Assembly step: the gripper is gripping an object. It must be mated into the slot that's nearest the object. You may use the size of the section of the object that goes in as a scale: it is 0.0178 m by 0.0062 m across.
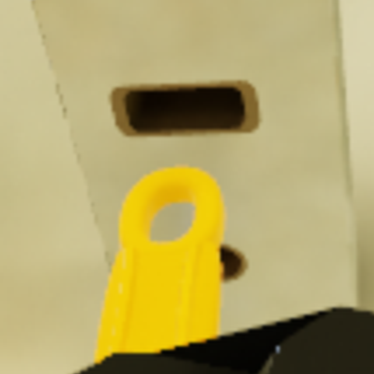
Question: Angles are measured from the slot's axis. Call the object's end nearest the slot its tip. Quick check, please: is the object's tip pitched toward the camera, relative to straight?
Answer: No
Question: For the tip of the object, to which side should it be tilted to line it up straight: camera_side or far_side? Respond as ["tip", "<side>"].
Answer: ["tip", "camera_side"]
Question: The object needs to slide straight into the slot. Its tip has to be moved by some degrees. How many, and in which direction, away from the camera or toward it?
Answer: 7 degrees, toward the camera.
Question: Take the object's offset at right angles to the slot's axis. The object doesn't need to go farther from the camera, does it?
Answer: Yes, it does.
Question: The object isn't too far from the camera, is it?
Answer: No, it isn't.
